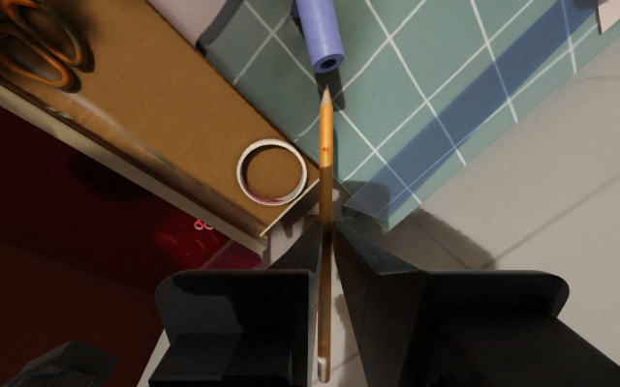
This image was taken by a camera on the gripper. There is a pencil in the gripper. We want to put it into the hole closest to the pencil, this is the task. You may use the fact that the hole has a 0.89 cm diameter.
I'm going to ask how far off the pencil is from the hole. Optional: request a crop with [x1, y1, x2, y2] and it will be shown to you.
[250, 50, 360, 160]
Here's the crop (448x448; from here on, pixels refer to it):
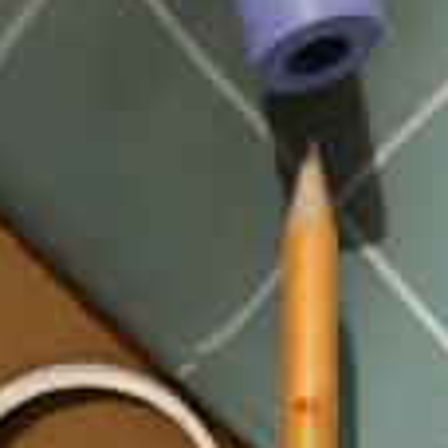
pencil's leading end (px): (311, 135)
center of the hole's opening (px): (317, 56)
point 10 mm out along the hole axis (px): (335, 137)
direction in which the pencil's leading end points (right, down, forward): [0.01, -1.00, -0.01]
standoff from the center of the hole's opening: 0.7 cm
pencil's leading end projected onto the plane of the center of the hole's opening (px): (299, 82)
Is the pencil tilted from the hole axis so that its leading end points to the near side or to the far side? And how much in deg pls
far side, 11°
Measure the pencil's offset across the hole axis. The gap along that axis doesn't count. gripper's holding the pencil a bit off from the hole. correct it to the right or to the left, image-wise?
to the right
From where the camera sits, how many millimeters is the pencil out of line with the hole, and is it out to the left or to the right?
3 mm, to the left
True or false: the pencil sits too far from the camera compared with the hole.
True
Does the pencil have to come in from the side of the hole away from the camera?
Yes
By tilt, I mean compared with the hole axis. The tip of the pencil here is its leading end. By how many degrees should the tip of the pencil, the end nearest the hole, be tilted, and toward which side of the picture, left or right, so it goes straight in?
13° to the left
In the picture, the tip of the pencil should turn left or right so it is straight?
left
